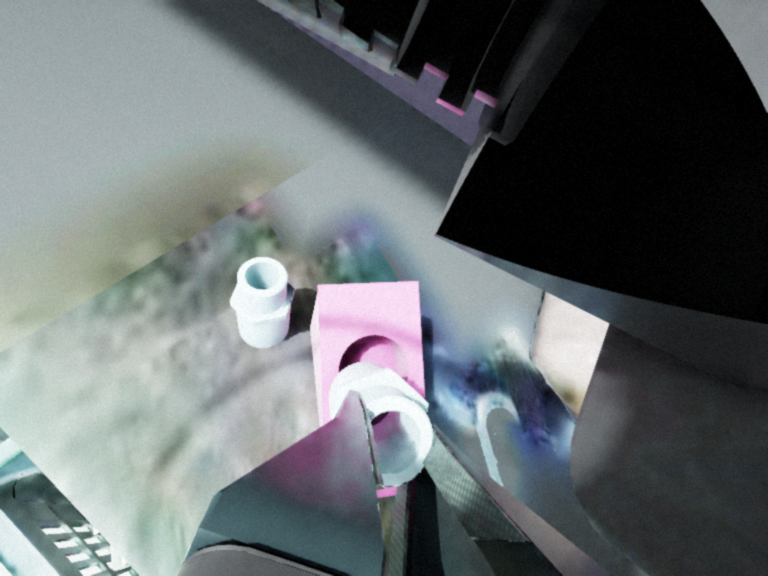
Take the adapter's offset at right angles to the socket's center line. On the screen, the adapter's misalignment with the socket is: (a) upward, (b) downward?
(b) downward
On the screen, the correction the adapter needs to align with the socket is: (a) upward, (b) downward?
(a) upward
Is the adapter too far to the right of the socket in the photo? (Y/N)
N
